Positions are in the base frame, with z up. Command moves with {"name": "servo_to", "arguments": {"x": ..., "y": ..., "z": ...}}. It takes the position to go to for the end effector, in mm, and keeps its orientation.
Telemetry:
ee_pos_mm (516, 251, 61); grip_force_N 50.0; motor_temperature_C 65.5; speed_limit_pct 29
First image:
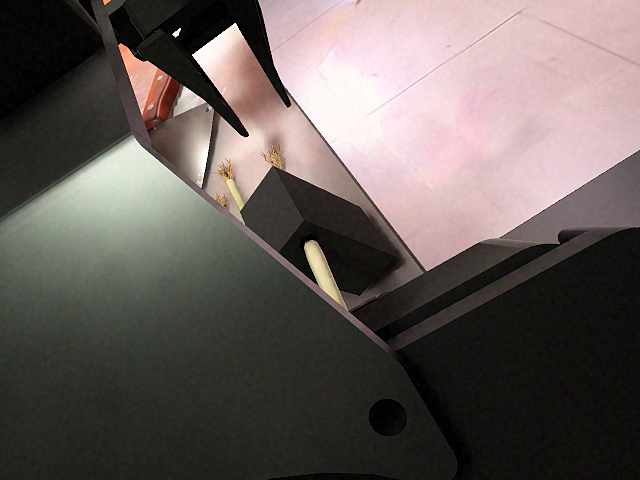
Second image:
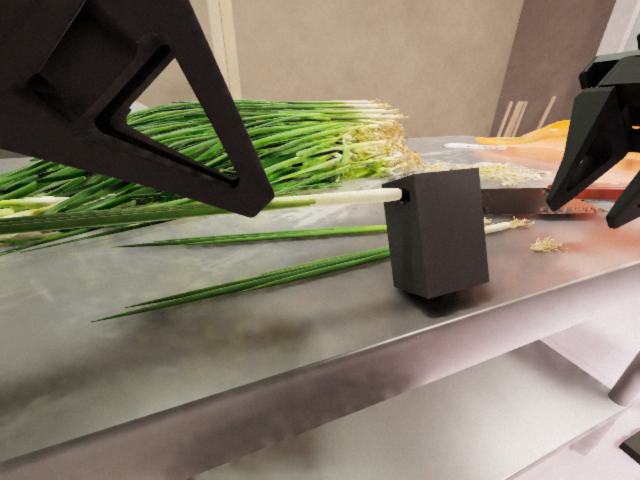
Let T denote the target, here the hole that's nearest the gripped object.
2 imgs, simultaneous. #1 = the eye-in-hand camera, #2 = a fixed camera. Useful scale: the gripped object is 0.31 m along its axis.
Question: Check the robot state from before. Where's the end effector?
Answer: (516, 251, 61)
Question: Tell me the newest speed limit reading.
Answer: 29%
